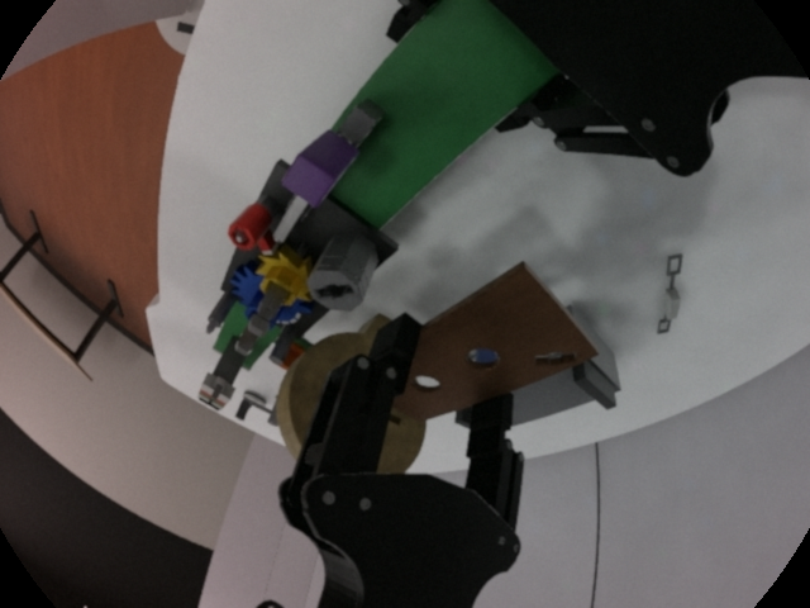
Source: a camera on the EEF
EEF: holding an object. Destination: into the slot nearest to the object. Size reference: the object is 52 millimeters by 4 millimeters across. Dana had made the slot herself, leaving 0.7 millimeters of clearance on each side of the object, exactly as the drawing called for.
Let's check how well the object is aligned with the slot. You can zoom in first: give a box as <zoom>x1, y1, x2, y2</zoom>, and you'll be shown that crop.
<zoom>270, 180, 640, 550</zoom>
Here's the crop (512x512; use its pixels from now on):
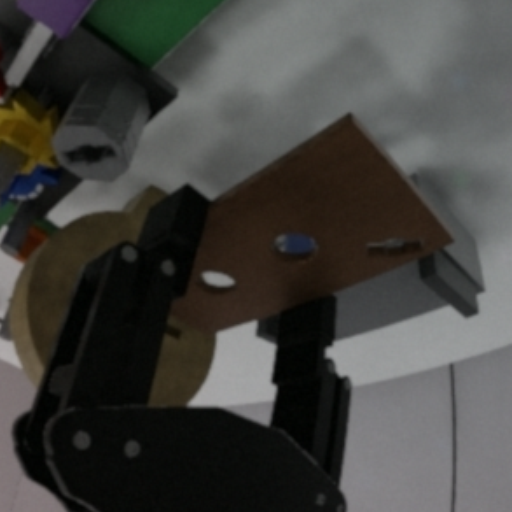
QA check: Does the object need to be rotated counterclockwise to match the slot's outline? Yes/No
Yes
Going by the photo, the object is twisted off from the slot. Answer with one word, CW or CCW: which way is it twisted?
CW
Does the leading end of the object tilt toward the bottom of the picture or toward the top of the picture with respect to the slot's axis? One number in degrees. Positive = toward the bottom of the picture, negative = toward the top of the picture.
1
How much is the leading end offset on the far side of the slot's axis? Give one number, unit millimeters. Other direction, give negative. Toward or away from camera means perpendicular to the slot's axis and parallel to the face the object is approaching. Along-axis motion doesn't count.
-7.6
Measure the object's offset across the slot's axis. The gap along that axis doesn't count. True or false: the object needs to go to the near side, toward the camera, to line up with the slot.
False
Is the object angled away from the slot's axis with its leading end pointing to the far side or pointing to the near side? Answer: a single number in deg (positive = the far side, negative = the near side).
-1
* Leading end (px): (158, 303)
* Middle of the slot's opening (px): (134, 313)
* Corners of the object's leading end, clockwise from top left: (104, 265), (209, 327), (207, 336), (100, 274)
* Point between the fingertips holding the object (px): (250, 261)
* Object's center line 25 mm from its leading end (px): (200, 286)
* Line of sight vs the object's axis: 39 degrees
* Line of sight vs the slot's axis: 34 degrees
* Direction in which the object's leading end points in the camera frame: [-0.62, 0.45, 0.64]
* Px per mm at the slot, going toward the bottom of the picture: 2.2
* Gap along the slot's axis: 29.4 mm
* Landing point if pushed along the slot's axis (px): (120, 317)
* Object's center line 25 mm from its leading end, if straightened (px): (200, 287)
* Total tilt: 2 degrees
